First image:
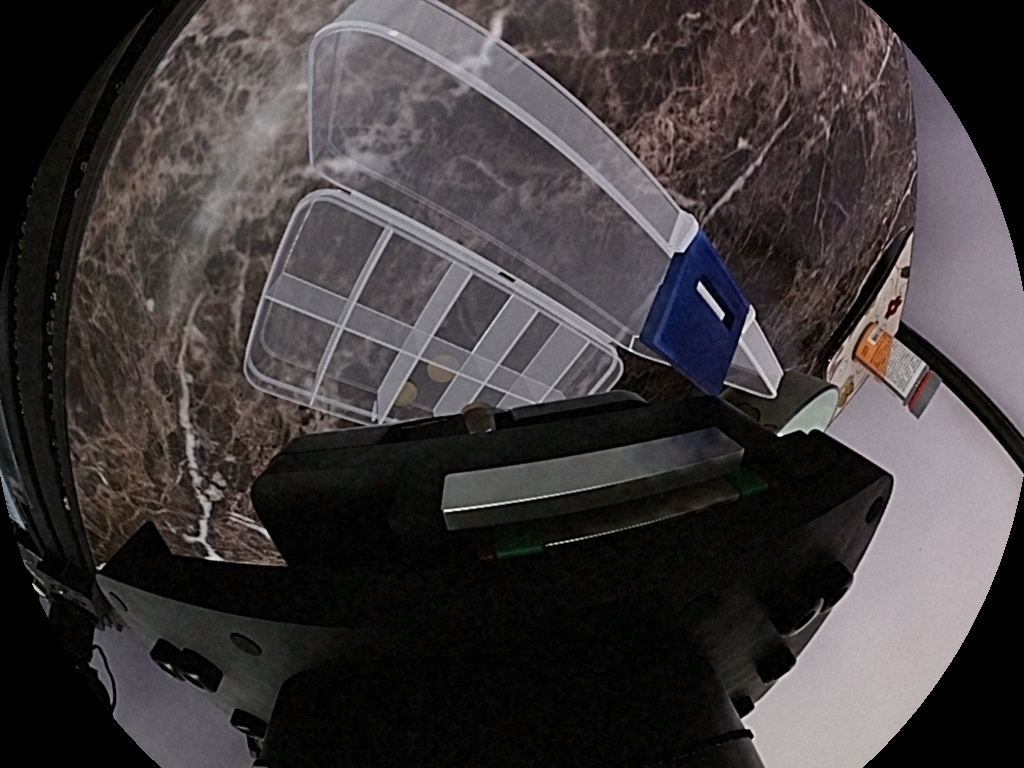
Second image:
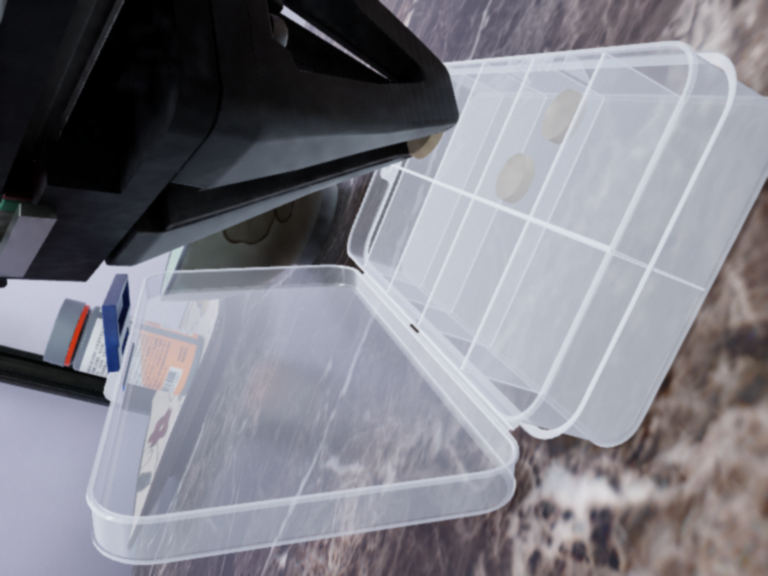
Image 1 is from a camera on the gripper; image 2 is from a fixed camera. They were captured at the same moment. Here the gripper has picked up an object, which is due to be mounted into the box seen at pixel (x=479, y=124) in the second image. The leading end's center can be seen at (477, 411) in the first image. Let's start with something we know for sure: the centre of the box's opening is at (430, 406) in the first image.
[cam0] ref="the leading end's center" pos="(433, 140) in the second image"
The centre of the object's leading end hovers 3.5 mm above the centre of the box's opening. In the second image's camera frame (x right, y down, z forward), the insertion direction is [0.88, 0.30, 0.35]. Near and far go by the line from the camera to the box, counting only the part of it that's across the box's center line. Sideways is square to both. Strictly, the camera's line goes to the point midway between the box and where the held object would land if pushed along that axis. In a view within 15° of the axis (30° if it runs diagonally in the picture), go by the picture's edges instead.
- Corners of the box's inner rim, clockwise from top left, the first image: (419, 359), (482, 384), (440, 443), (380, 426)
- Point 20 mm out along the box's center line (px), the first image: (439, 449)
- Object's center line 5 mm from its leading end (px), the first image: (478, 421)
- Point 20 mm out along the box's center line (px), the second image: (402, 88)
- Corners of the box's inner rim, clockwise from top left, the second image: (484, 62), (532, 58), (473, 194), (434, 179)
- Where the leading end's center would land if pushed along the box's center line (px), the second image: (445, 145)
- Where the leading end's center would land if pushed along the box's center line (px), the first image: (475, 405)
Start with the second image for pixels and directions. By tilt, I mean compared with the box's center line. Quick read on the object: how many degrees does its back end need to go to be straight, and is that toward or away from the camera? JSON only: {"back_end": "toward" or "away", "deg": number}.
{"back_end": "away", "deg": 7}
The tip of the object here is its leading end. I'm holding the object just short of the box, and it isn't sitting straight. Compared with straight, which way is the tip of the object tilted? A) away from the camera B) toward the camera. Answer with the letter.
A
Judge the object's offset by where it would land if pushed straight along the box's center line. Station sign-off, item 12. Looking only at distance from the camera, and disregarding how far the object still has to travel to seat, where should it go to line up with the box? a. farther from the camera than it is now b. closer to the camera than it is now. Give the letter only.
b
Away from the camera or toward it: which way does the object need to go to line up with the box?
toward
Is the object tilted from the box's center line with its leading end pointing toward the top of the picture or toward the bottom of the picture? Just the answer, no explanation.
Down
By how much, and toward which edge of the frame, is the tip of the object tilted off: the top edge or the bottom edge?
7° toward the bottom edge
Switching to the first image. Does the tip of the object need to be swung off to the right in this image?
No.
